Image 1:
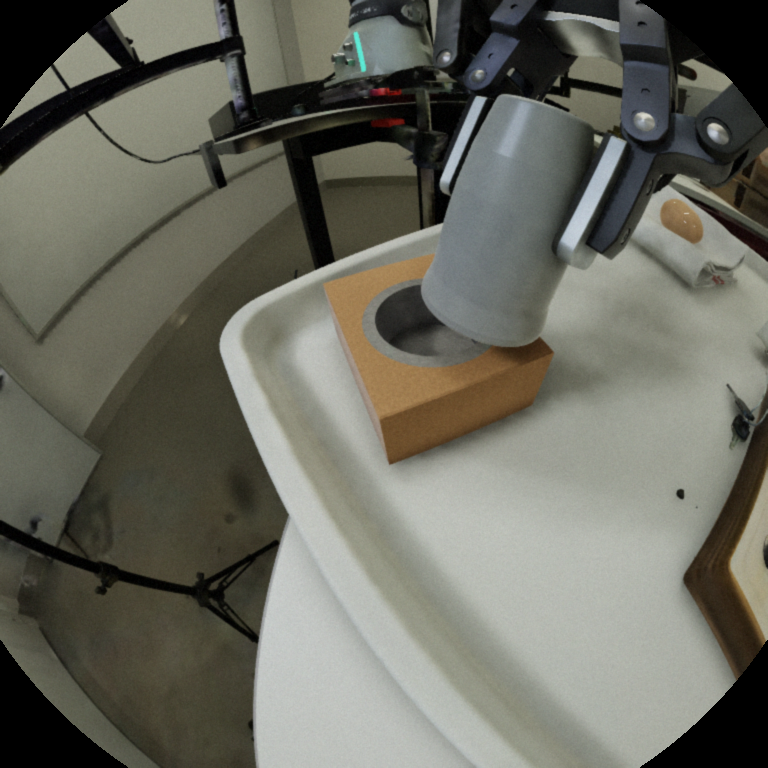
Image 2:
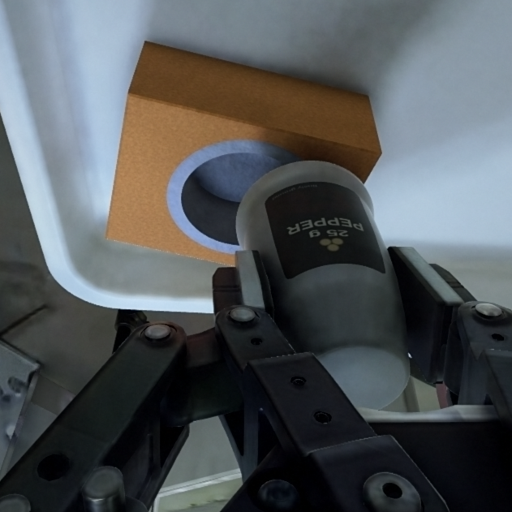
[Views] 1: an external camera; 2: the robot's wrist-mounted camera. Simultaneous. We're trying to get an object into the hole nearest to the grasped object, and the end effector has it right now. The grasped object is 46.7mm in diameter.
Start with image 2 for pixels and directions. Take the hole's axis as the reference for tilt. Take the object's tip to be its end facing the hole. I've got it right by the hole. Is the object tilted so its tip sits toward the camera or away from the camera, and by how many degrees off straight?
Tip away from the camera, 10°
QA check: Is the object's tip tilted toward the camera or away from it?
The tip is tilted 10° away from the camera.
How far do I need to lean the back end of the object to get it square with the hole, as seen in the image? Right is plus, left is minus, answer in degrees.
-6°
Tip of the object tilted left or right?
Left
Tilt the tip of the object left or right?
Right
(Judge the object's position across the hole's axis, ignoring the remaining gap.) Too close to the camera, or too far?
Too close.
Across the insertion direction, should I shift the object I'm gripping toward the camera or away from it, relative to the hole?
I should shift it away from the camera.
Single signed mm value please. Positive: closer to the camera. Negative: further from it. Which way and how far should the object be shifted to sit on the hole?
-6
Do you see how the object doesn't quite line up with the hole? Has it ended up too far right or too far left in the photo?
It's ended up too far right.
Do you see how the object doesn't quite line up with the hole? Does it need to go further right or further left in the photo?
It needs to go further left.
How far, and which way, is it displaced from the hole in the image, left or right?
21 mm right
